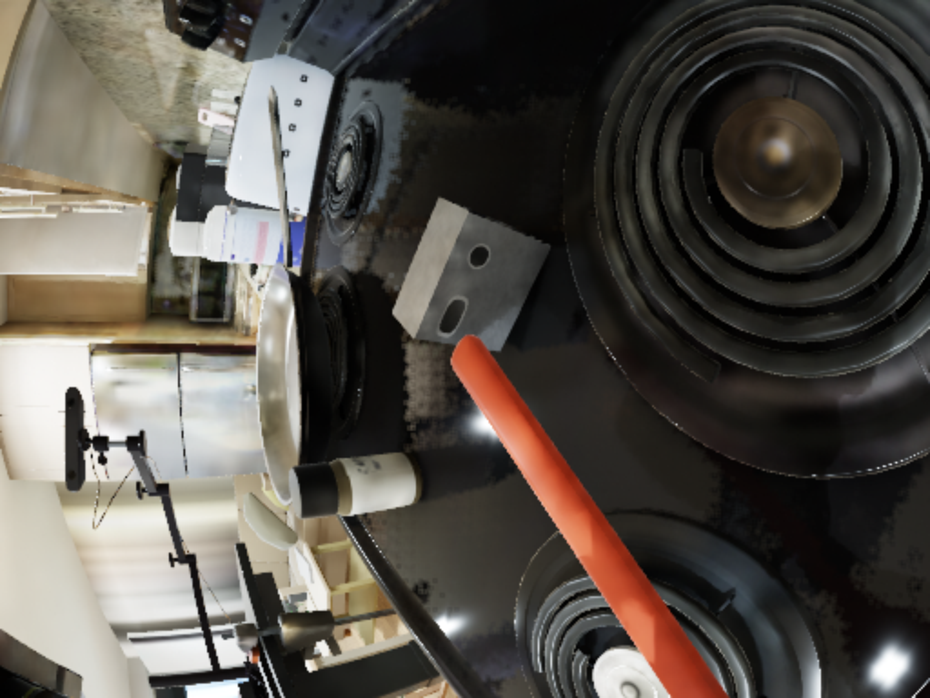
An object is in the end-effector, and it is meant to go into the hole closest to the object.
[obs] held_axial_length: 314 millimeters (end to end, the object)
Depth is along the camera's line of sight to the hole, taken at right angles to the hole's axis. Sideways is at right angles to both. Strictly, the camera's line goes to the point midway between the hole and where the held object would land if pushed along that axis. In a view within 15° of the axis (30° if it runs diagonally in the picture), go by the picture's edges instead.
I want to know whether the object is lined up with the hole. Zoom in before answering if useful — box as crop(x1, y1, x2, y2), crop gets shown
crop(360, 270, 550, 460)
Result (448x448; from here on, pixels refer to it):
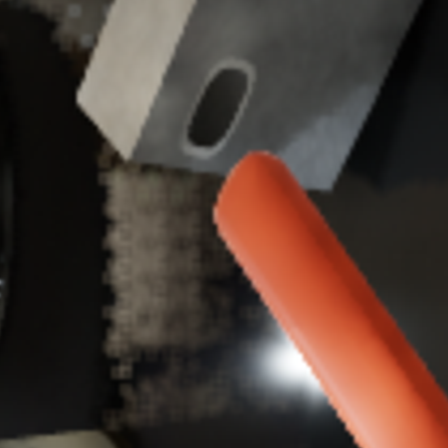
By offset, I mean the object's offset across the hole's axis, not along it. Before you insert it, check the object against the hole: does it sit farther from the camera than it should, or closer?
Closer
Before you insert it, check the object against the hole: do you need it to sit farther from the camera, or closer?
Farther
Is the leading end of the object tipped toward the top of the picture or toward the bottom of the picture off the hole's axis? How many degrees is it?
Up, 8 degrees
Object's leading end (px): [238, 177]
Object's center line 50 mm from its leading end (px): [378, 386]
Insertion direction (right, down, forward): [-0.50, -0.50, 0.70]
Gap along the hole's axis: 24 mm
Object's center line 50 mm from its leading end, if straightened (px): [409, 351]
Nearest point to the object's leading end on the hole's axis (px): [280, 168]
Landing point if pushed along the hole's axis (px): [177, 115]
